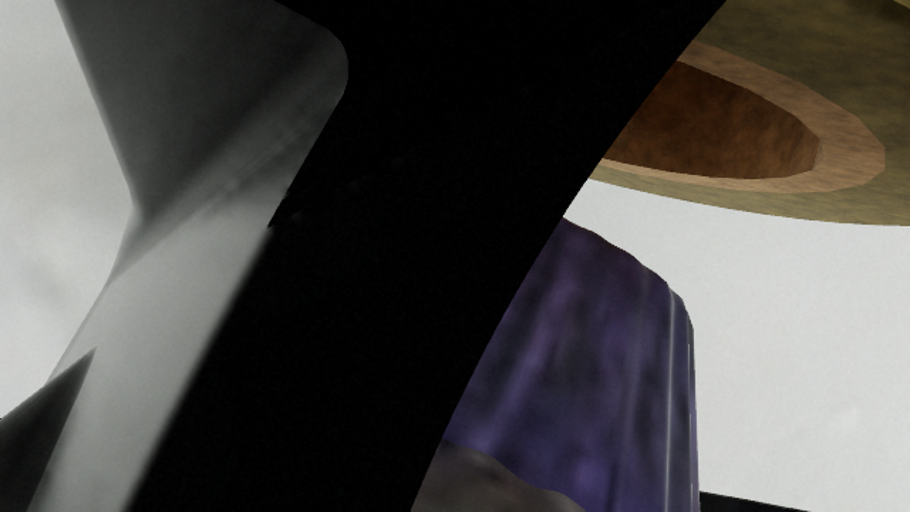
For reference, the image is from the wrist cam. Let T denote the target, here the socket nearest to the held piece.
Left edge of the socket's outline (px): (376, 54)
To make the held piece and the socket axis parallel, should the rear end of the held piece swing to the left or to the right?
Right
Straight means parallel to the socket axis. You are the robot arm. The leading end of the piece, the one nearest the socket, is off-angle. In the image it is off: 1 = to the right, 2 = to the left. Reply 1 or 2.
1
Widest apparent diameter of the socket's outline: 467 px
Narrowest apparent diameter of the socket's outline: 116 px
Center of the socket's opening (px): (588, 110)
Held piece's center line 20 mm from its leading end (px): (450, 453)
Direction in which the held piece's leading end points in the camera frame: [0.43, -0.88, 0.20]
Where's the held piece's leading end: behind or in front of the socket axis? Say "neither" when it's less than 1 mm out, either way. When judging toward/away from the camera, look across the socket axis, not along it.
In front
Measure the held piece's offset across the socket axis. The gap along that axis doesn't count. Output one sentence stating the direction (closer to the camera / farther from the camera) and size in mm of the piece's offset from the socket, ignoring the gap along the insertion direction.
The piece is 2.5 mm closer to the camera.
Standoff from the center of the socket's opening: 14.6 mm
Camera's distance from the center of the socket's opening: 8.3 cm
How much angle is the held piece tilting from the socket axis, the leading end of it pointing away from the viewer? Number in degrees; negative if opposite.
10.9
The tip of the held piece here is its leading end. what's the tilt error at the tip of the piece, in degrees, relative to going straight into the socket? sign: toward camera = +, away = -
-10.9°
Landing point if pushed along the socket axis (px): (586, 103)
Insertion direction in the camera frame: [0.28, -0.96, 0.03]
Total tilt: 13.7°
